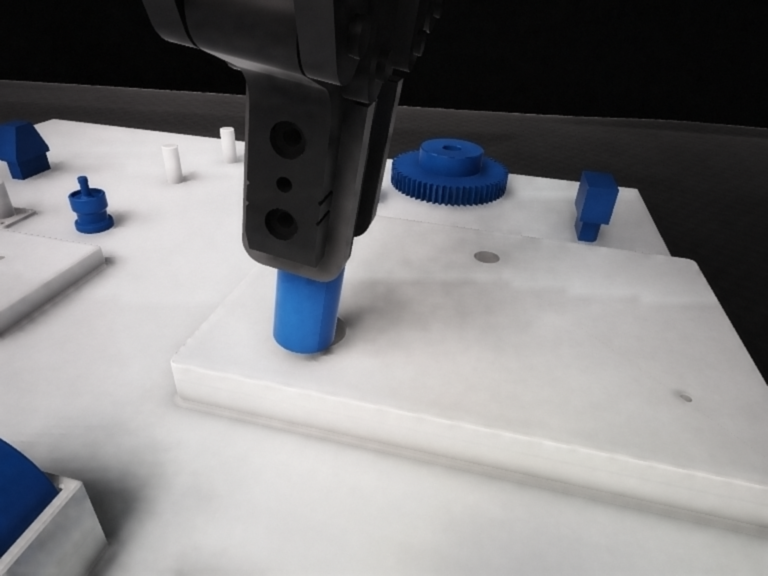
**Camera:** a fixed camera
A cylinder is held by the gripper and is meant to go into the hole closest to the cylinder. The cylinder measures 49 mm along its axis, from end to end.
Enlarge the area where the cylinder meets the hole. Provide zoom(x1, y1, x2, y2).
zoom(230, 260, 400, 430)
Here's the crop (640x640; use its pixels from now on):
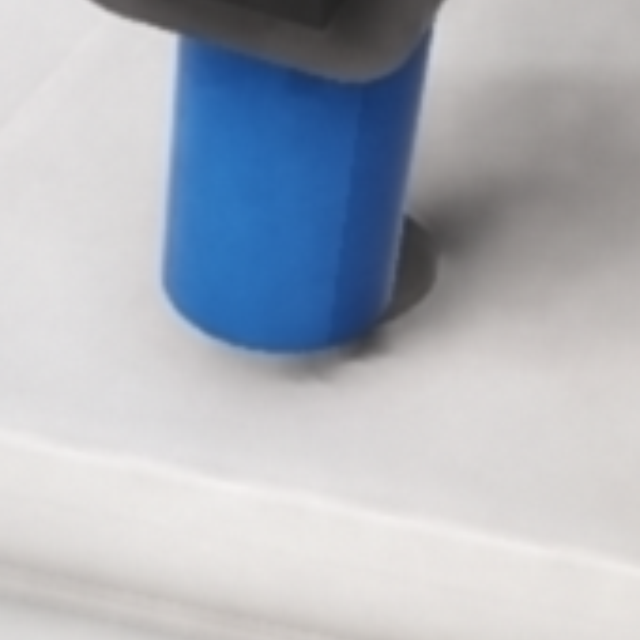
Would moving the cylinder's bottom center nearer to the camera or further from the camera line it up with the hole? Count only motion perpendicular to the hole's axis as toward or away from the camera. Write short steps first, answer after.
Bottom at (277, 280), hole at (324, 261)
Gap along the axis ≈ 3.4 mm
Pushed straight in, it lands at (279, 318)
Its miss has a component of 54.0 px nearer to the camera
Scale that way ≈ 8.43 px/mm
Offset = 54.0 / 8.43 = 6.4 mm
Answer: Further
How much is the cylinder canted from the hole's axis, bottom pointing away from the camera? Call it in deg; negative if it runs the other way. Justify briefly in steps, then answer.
Bottom at (277, 280)
10 mm back along its center line: (290, 167)
If it were straight, that would be at (271, 162)
The difference has a component of 4.6 px nearer to the camera
At about 8.28 px/mm, that's 4.6 / 8.28 = 0.6 mm
Its rear end leans asin(0.6 / 10) = 3° that way, so its bottom points further from the camera
Answer: 3
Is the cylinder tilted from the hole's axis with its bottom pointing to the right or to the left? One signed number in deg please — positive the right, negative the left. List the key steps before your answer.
Bottom at (277, 280)
10 mm back along its center line: (290, 167)
If it were straight, that would be at (271, 162)
The difference has a component of 18.8 px to the right
At about 14.99 px/mm, that's 18.8 / 14.99 = 1.3 mm
Its rear end leans asin(1.3 / 10) = 7° that way, so its bottom points to the left
Answer: -7
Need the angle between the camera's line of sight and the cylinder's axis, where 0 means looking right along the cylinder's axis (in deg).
50°
